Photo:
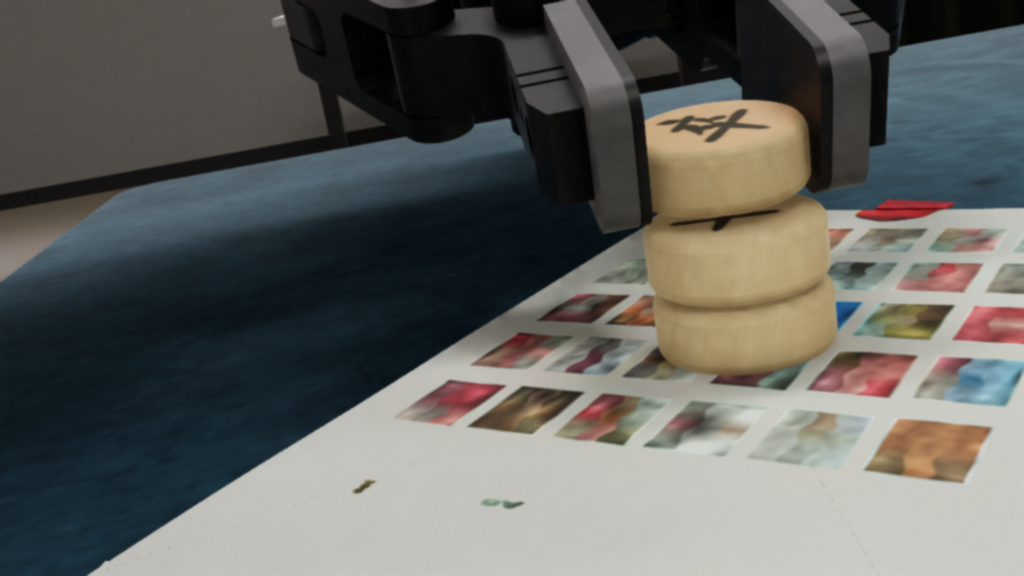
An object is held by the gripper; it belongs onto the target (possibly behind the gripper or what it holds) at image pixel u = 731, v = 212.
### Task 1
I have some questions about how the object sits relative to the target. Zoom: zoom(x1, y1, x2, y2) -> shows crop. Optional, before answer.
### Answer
zoom(570, 0, 950, 380)
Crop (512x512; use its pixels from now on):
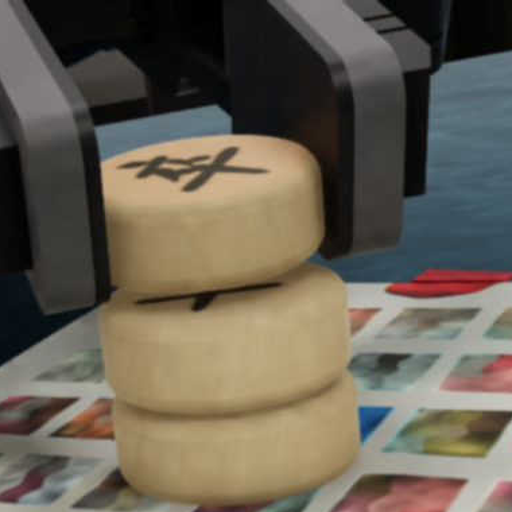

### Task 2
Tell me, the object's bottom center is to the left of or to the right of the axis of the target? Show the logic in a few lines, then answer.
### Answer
Bottom at [202, 254], target at [217, 286]
Gap along the axis ≈ 2.7 mm
Pushed straight on, it lands at [204, 279]
Its miss has a component of 12.1 px to the left
Scale that way ≈ 9.7 px/mm
Offset = 12.1 / 9.7 = 1.2 mm
Final answer: Left

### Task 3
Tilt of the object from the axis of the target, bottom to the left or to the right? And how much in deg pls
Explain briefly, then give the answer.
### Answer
Bottom at [202, 254]
10 mm back along its center line: [192, 163]
If it were straight, that would be at [191, 161]
The difference has a component of 1.4 px to the right
At about 9.84 px/mm, that's 1.4 / 9.84 = 0.1 mm
Its rear end leans asin(0.1 / 10) = 1° that way, so its bottom points to the left
Final answer: Left, 1 degree

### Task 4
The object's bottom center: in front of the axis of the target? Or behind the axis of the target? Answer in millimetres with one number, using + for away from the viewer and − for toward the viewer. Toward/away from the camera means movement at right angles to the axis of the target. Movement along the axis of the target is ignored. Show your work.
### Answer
Bottom at [202, 254], target at [217, 286]
Gap along the axis ≈ 2.7 mm
Pushed straight on, it lands at [204, 279]
Its miss has a component of 8.8 px away from the viewer
Scale that way ≈ 2.4 px/mm
Offset = 8.8 / 2.4 = 3.7 mm
Final answer: 3.7

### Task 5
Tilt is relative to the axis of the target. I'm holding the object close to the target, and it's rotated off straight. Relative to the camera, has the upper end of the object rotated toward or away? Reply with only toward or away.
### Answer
toward

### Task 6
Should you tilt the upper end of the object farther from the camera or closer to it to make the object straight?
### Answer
farther
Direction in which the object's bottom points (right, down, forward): [0.17, 0.91, 0.38]
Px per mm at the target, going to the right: 9.8
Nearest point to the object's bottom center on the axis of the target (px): [215, 261]
